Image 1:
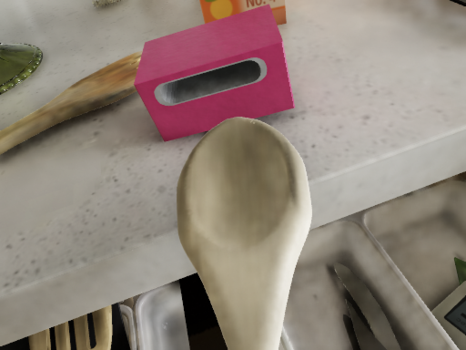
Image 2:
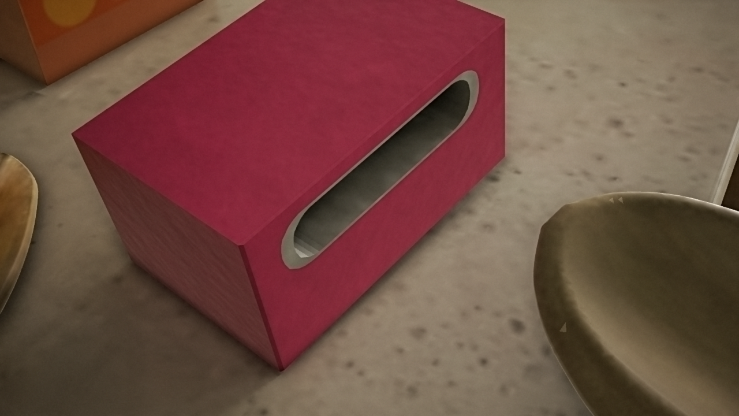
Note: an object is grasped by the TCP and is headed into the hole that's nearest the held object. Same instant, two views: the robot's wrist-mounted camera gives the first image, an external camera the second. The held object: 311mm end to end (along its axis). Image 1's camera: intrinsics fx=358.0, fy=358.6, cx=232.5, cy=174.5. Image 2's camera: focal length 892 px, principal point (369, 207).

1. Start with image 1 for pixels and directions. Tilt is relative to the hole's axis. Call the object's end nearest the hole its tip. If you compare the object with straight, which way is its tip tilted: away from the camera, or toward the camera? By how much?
Toward the camera, 11 degrees

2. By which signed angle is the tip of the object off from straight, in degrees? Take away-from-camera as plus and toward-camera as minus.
-11°

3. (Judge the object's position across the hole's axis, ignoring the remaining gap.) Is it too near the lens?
No

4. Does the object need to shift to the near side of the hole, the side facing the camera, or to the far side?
near

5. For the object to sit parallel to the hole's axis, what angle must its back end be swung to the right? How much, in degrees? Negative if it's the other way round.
0

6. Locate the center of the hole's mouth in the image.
(209, 82)

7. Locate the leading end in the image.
(233, 120)

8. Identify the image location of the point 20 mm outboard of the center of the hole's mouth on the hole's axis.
(210, 103)

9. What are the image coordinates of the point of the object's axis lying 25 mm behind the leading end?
(237, 163)

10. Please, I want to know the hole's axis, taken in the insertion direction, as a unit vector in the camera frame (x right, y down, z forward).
[-0.06, -0.70, 0.71]

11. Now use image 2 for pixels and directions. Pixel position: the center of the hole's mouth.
(388, 164)

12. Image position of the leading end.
(550, 219)

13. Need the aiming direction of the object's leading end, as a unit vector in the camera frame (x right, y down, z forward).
[-0.72, -0.57, 0.38]

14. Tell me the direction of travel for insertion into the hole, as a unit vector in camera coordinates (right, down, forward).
[-0.74, -0.43, 0.51]

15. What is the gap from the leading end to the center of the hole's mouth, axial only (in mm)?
32.9 mm

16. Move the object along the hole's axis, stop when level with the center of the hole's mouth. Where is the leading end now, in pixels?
(419, 152)

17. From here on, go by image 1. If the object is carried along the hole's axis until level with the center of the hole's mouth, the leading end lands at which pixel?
(229, 84)

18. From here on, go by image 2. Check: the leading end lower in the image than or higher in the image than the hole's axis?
higher

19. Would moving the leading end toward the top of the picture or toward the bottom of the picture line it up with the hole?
down

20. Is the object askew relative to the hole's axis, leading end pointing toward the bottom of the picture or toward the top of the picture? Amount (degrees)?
up, 9°

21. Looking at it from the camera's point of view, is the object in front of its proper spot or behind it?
behind

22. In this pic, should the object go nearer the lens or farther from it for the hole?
Nearer

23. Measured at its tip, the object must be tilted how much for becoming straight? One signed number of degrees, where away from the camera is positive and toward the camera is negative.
+8°
